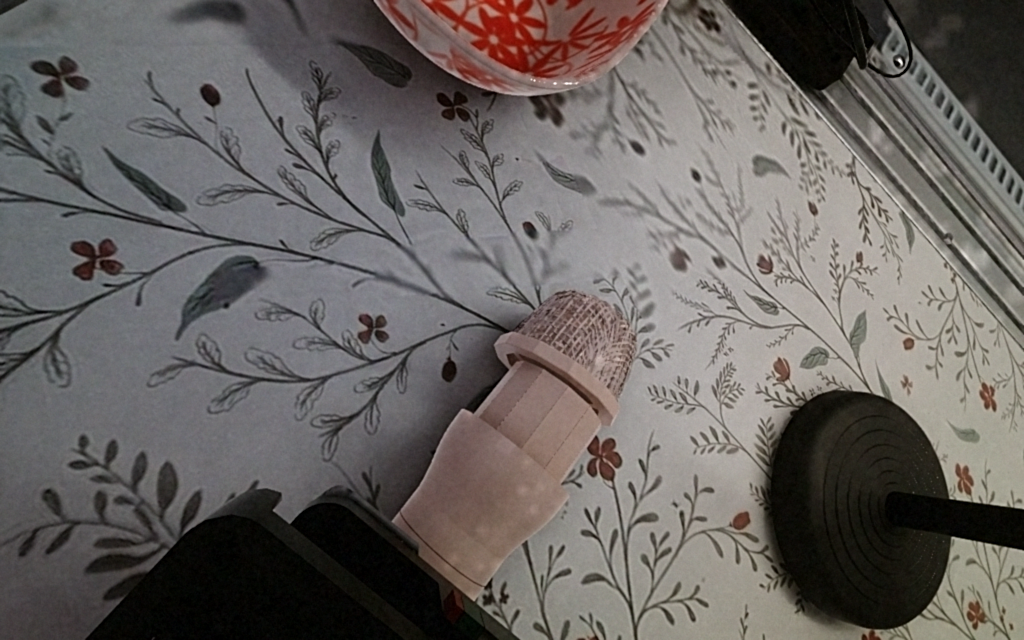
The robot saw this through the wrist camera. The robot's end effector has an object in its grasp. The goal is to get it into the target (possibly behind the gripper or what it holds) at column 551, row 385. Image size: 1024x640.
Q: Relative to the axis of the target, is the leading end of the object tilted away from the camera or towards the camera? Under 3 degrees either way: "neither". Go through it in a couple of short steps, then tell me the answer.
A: If it were straight, the object would be seen about 77° from end-on
It's seen about 77° from end-on
Its back end leans 77 - 77 = 0°
Answer: neither
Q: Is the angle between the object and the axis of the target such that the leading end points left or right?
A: Right
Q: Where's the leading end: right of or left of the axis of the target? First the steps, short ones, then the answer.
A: Leading end at (557,394), target at (551,385)
Gap along the axis ≈ 2.6 mm
Pushed straight in, it lands at (561,388)
Its miss has a component of 10.1 px right
Scale that way ≈ 2.83 px/mm
Offset = 10.1 / 2.83 = 3.6 mm
Answer: Right
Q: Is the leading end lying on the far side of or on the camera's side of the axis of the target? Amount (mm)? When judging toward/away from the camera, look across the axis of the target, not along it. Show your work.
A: Leading end at (557,394), target at (551,385)
Gap along the axis ≈ 2.6 mm
Pushed straight in, it lands at (561,388)
Its miss has a component of 3.4 px towards the camera
Scale that way ≈ 0.67 px/mm
Offset = 3.4 / 0.67 = 5.1 mm
Answer: Camera's side, 5.1 mm
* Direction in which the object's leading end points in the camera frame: [0.62, -0.73, 0.29]
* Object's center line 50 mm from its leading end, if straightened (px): (473,522)
